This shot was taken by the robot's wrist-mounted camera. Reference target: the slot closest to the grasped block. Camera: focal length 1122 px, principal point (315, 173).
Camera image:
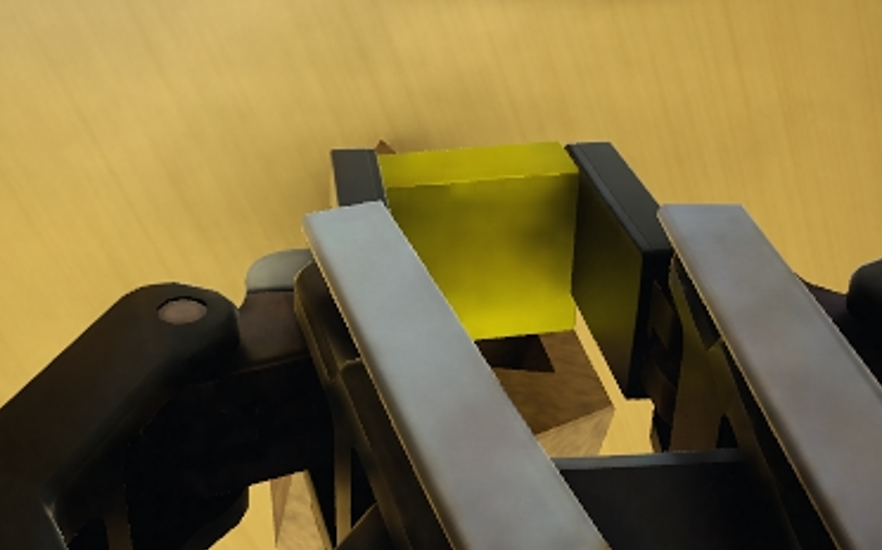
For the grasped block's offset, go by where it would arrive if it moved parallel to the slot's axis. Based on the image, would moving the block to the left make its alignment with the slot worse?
No
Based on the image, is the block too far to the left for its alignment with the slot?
No
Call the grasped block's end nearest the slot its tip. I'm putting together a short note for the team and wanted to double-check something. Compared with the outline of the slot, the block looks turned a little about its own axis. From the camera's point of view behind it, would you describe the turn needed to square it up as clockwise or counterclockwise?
Clockwise
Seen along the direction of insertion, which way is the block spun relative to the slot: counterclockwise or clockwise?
It's spun counterclockwise.
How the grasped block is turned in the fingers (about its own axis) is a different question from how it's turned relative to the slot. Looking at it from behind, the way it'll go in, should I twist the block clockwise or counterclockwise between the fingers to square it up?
clockwise
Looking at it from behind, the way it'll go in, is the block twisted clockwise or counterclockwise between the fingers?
counterclockwise
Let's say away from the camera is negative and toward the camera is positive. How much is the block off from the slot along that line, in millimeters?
+7.9 mm
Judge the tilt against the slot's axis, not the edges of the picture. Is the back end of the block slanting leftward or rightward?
It slants leftward.
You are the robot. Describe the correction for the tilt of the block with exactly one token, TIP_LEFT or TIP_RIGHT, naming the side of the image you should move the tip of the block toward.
TIP_LEFT
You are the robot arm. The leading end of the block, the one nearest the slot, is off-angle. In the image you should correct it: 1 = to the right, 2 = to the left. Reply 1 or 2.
2
